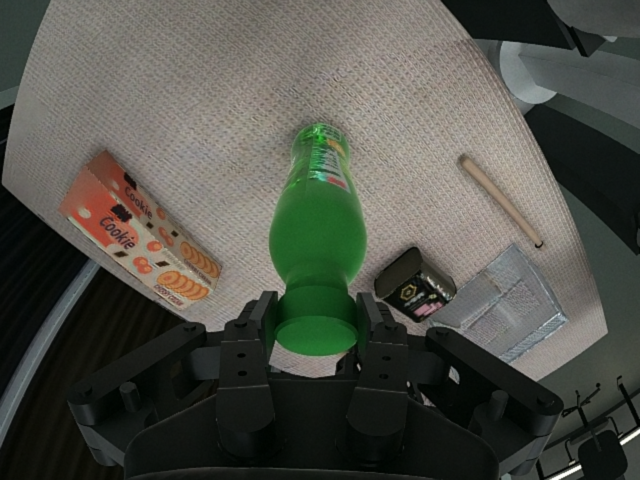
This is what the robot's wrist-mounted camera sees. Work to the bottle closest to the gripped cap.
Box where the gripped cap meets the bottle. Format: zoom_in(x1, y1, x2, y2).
zoom_in(250, 230, 390, 370)
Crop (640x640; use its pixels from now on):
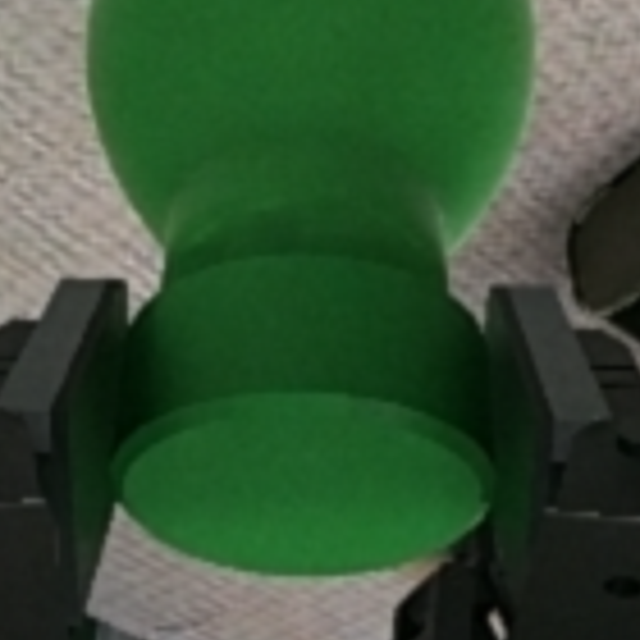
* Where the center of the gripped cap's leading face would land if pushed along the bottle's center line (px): (307, 297)
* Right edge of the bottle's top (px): (447, 319)
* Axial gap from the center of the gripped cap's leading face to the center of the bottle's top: 10 mm
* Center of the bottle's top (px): (304, 316)

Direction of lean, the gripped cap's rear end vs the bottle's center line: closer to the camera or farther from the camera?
Farther

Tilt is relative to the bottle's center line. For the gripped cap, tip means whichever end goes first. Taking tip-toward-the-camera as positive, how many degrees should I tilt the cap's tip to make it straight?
-9.8 degrees

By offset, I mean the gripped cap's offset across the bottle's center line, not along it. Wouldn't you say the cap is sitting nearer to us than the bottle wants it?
Yes

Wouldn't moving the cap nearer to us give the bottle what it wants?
No
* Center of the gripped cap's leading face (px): (306, 363)
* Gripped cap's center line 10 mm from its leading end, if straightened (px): (304, 432)
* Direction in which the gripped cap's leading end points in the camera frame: [0.02, -0.71, 0.71]
